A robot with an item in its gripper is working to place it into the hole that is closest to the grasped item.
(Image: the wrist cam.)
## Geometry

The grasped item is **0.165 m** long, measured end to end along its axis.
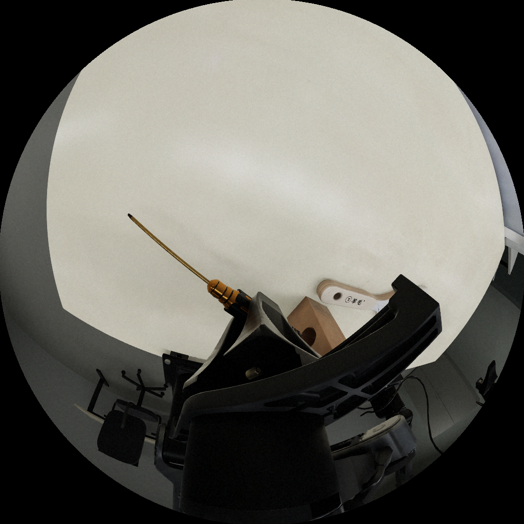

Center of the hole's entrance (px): (307, 338)
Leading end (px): (293, 340)
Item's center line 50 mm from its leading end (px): (248, 311)
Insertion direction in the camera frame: [0.83, 0.46, 0.31]
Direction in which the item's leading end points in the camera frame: [0.74, 0.62, 0.26]
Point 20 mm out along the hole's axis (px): (292, 332)
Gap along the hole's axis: 29 mm
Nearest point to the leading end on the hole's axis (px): (286, 330)
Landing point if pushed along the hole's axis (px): (315, 347)
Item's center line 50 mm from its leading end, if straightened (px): (242, 321)
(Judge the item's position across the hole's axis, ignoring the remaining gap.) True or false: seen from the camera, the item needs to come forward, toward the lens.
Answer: False
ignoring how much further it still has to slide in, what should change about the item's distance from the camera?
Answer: make it farther
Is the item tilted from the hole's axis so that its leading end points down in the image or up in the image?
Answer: Down
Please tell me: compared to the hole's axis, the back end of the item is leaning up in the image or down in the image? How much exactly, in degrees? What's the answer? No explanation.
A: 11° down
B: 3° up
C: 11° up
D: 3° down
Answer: C
